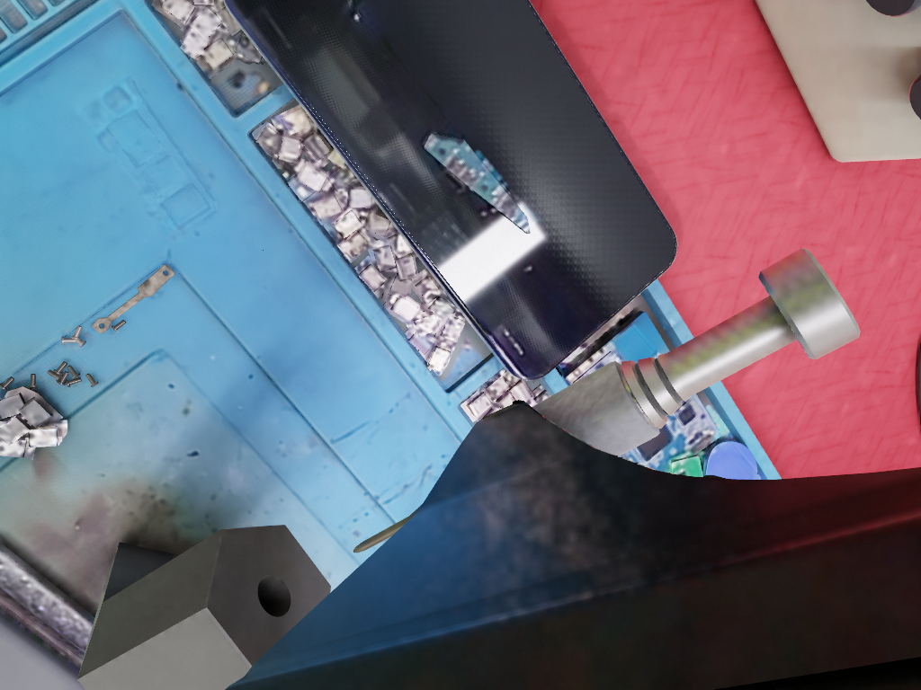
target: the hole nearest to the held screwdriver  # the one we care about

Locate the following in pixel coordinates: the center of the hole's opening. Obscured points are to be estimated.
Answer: [274, 595]

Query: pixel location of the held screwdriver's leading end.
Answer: [354, 551]

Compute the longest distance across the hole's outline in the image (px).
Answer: 43 px

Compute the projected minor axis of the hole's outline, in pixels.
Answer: 31 px

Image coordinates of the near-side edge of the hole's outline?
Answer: [260, 603]

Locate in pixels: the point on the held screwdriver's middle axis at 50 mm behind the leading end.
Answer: [544, 447]

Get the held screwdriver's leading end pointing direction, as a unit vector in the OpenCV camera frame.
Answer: [-0.80, 0.50, 0.33]

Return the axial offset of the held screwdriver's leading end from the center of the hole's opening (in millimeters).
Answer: 30.8 mm

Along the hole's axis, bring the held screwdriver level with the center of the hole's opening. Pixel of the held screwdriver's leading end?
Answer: [260, 601]

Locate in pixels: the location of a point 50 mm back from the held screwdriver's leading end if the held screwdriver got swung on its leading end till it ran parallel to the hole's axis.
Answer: [538, 451]

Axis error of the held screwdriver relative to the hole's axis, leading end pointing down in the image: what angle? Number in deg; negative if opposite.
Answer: 0

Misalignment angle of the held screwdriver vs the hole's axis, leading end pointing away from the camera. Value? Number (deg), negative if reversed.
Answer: -5

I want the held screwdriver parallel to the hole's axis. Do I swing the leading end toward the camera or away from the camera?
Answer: away

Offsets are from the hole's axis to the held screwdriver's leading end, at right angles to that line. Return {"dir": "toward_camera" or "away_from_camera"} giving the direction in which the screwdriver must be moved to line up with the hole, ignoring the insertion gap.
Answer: {"dir": "away_from_camera"}

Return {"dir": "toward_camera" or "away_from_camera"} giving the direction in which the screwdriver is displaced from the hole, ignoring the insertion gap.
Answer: {"dir": "toward_camera"}
